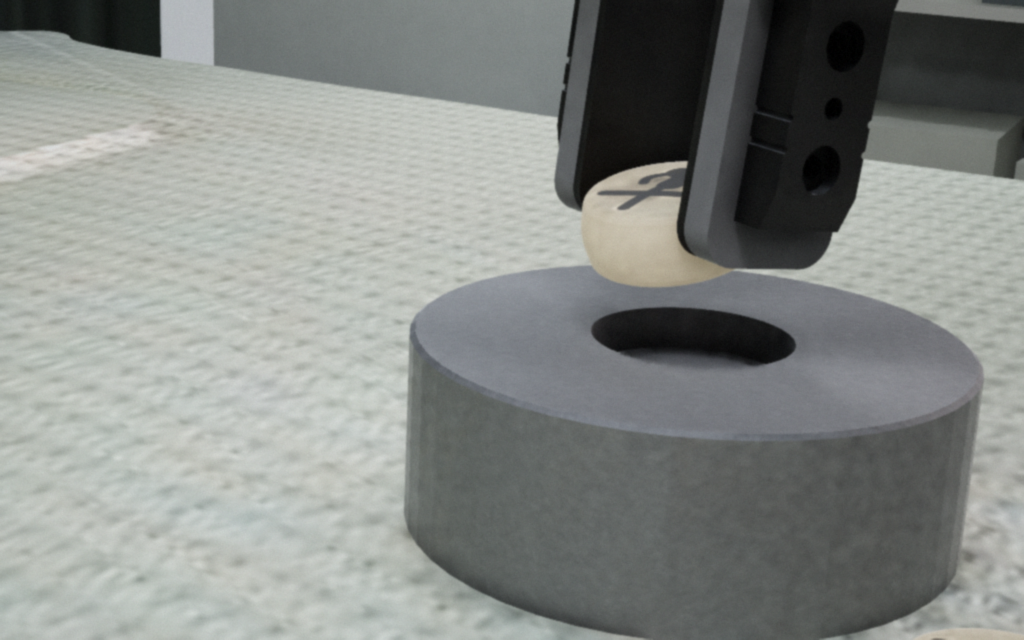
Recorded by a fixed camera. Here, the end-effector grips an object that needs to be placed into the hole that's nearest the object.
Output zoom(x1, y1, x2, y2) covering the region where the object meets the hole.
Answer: zoom(420, 80, 880, 540)
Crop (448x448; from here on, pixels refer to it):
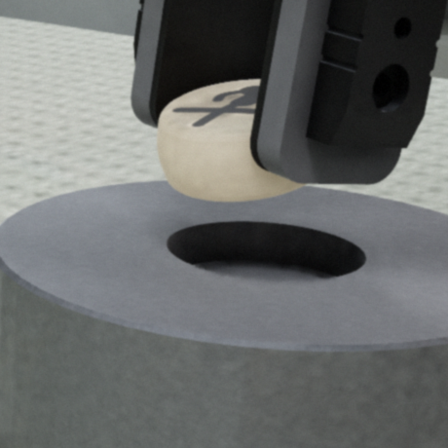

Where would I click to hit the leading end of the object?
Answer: [246, 173]

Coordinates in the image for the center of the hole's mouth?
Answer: [265, 249]

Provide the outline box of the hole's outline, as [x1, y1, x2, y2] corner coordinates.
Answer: [167, 221, 366, 280]

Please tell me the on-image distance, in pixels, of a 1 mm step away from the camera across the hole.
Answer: 1.9

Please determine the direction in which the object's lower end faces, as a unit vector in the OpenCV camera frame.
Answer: [0.14, 0.91, 0.39]

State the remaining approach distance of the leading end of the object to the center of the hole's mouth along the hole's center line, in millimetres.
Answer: 12.3 mm

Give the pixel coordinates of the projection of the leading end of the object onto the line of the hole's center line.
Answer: [272, 170]

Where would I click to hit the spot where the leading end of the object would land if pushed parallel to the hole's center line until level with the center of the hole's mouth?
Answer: [240, 252]

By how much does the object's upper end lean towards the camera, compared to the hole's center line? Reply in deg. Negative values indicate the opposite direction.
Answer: 8

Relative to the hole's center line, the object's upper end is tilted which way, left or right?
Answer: Left

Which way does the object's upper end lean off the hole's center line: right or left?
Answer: Left

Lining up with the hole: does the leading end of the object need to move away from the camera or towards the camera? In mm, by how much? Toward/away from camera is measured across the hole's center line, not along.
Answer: 2.8 mm away

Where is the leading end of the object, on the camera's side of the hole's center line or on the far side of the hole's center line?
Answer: Camera's side
